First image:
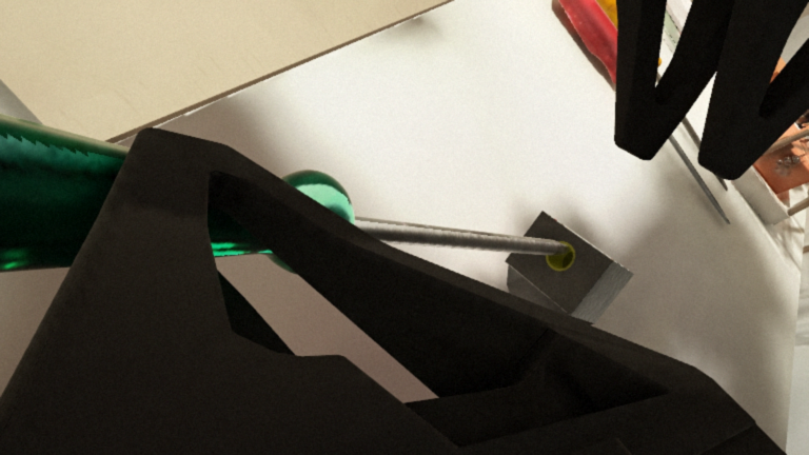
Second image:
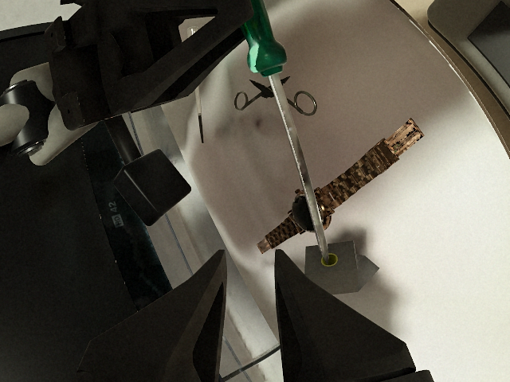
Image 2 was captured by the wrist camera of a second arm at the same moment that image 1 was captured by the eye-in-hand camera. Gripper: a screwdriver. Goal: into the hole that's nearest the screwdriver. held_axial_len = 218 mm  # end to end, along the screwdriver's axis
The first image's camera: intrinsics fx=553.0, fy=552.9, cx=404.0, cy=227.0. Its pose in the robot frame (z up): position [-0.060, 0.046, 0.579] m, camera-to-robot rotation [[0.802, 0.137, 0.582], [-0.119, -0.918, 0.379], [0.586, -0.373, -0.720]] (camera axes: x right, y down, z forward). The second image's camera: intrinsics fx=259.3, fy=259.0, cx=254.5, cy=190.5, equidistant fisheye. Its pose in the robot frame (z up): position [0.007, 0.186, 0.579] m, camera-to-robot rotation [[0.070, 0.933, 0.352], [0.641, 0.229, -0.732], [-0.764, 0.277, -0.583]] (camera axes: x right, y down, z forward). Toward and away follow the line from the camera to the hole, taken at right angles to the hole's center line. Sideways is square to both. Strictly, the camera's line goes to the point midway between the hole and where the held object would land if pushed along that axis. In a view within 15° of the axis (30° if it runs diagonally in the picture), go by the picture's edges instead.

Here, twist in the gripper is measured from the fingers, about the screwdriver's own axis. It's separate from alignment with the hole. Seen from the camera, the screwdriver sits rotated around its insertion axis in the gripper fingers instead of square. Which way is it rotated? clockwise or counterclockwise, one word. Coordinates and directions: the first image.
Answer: counterclockwise
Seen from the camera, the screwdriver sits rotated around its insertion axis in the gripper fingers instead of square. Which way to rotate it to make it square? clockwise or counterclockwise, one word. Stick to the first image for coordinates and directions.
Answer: clockwise
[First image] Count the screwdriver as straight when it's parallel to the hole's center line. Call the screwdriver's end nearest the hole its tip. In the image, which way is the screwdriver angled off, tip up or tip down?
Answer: Tip up
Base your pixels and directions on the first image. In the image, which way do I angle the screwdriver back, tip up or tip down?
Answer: Tip down
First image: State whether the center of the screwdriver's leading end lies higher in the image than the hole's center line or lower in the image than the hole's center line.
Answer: higher
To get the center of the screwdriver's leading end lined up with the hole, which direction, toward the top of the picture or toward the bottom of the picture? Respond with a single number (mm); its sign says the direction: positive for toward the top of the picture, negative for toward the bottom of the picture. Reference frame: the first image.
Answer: -3.8
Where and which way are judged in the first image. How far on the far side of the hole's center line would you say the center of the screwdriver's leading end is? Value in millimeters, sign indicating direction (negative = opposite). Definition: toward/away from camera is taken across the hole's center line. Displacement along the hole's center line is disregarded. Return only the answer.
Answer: -1.9
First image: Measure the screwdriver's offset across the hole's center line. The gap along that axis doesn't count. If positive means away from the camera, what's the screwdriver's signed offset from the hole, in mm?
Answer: -1.9 mm
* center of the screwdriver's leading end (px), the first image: (569, 249)
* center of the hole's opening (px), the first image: (560, 256)
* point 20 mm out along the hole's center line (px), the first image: (539, 244)
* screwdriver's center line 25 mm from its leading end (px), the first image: (539, 246)
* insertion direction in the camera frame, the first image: [0.59, 0.24, 0.77]
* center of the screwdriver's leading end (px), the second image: (327, 263)
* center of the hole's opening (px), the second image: (329, 259)
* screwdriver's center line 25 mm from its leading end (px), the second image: (319, 233)
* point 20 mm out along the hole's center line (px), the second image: (325, 239)
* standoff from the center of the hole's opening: 0.7 mm
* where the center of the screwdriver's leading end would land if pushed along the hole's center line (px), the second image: (327, 264)
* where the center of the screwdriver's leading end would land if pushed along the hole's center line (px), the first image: (569, 249)
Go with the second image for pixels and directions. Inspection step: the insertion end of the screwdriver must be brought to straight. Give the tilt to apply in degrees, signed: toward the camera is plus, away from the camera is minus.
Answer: -9.9°
